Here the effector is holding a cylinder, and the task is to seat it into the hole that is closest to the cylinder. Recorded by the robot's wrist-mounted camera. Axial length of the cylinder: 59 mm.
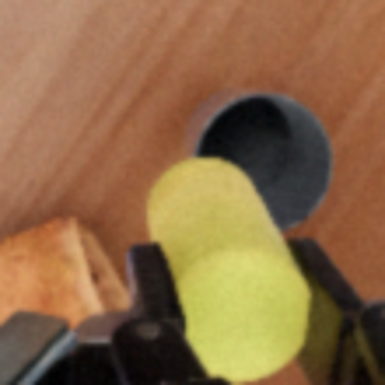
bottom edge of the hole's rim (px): (260, 231)
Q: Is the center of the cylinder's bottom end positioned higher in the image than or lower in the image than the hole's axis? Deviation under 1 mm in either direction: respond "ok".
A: lower
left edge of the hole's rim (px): (196, 163)
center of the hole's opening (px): (264, 164)
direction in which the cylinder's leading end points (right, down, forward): [0.05, -0.37, 0.93]
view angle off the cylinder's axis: 23°
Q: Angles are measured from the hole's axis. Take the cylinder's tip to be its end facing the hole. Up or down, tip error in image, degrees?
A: Up 10°
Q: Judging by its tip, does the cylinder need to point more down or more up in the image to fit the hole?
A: down
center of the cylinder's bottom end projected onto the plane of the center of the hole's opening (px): (194, 189)
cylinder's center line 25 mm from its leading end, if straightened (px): (210, 230)
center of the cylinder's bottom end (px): (202, 210)
